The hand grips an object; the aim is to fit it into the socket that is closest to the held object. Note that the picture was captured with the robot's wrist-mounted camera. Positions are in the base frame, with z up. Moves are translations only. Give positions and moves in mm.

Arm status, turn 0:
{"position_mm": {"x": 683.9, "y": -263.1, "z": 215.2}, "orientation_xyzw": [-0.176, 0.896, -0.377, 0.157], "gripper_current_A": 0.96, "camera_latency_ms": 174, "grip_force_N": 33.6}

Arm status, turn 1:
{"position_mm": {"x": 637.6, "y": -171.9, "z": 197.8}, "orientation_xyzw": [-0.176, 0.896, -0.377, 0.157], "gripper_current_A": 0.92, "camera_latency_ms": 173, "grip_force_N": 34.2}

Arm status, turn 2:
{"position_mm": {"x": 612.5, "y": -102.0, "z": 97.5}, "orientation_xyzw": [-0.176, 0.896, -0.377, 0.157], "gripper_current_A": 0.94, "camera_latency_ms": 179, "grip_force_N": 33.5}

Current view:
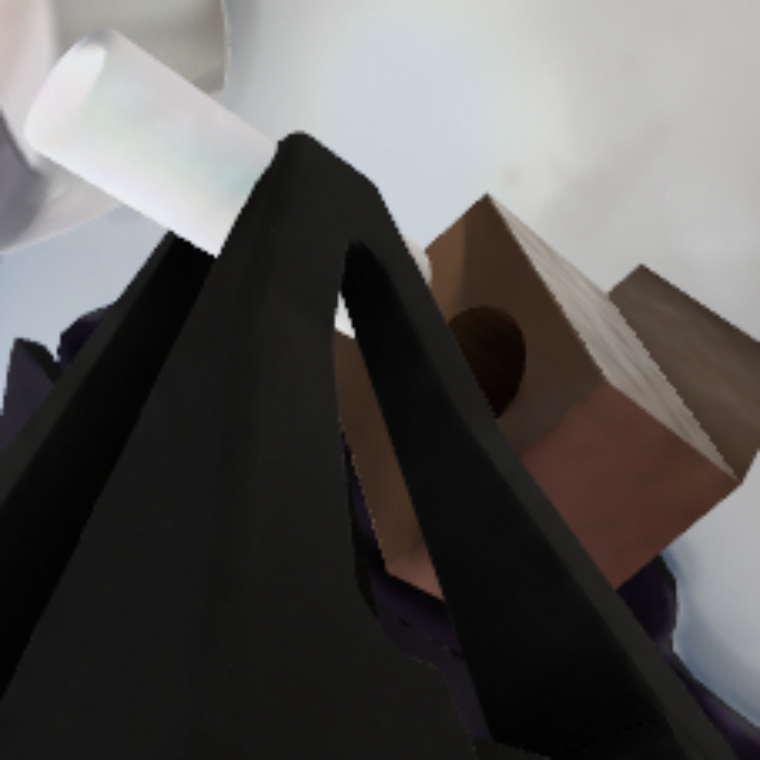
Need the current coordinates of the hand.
{"x": 612.5, "y": -102.0, "z": 97.5}
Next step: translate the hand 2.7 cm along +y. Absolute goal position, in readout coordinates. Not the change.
{"x": 612.5, "y": -75.0, "z": 97.5}
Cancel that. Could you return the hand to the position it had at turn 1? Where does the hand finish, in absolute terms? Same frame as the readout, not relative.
{"x": 637.6, "y": -171.9, "z": 197.8}
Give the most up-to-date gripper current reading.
0.94 A
